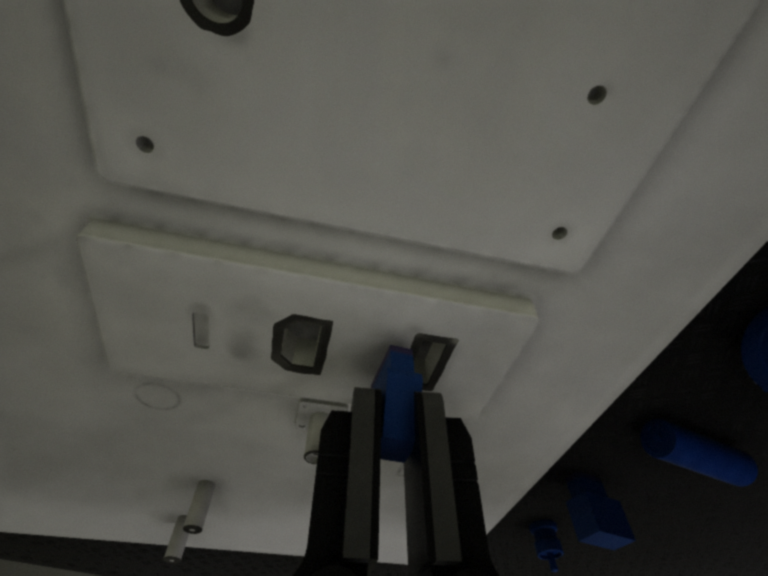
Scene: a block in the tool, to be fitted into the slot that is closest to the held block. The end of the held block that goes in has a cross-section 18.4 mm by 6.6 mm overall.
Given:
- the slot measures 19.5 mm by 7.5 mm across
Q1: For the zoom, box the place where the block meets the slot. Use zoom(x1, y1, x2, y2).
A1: zoom(340, 280, 520, 460)
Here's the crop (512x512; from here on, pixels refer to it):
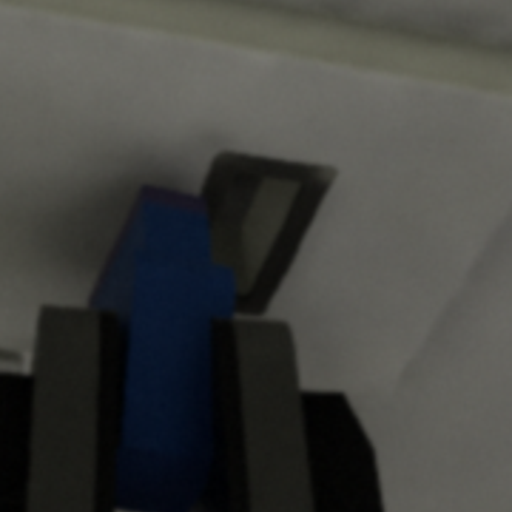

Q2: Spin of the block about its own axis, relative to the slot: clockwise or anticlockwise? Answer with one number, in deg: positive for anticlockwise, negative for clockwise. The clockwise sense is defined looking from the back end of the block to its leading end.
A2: -4

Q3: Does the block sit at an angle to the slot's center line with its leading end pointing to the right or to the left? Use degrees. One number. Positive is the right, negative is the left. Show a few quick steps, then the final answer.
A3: Leading end at [144, 250]
20 mm back along its center line: [150, 424]
If it were straight, that would be at [149, 425]
The difference has a component of 1.9 px to the right
At about 11.24 px/mm, that's 1.9 / 11.24 = 0.2 mm
Its back end leans asin(0.2 / 20) = 1° that way, so its leading end points to the left
Answer: -1

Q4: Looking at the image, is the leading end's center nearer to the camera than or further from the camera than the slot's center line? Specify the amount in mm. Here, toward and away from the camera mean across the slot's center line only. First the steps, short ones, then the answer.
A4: Leading end at [144, 250], slot at [242, 239]
Gap along the axis ≈ 3.0 mm
Pushed straight in, it lands at [144, 227]
Its miss has a component of 17.5 px nearer to the camera
Scale that way ≈ 6.35 px/mm
Offset = 17.5 / 6.35 = 2.8 mm
Answer: 2.8 mm nearer

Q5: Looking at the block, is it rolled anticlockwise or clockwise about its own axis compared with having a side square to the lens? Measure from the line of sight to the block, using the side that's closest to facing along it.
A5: clockwise
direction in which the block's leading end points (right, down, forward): [-0.01, -0.63, 0.78]
